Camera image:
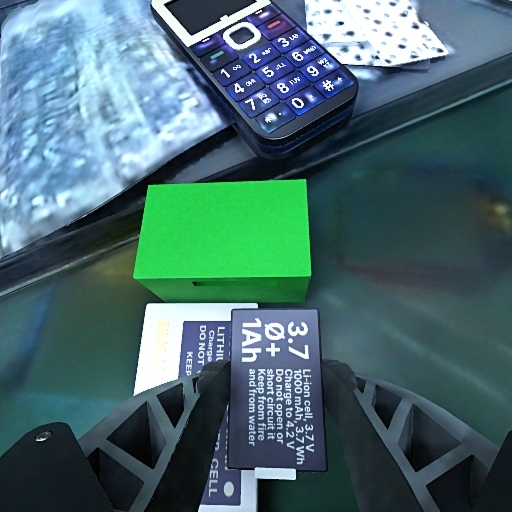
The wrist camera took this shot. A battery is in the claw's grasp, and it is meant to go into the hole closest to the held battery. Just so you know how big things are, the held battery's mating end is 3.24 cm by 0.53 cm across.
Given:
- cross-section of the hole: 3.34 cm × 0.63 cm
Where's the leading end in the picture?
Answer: (274, 308)
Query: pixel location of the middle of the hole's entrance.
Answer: (234, 283)
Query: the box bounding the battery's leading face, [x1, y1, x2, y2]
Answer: [230, 307, 319, 310]
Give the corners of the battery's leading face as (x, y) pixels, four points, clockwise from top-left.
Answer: (230, 308), (319, 307), (318, 309), (232, 310)
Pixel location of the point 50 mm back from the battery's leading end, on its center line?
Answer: (276, 463)
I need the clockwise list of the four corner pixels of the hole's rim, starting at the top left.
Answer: (191, 281), (277, 280), (277, 285), (195, 286)
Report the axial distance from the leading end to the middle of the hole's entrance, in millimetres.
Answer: 10.7 mm
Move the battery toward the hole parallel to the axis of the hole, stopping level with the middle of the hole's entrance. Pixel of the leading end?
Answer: (274, 281)
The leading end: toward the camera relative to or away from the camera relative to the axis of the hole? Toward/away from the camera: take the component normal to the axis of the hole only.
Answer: toward
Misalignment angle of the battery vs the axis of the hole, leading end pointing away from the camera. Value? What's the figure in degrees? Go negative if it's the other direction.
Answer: -4
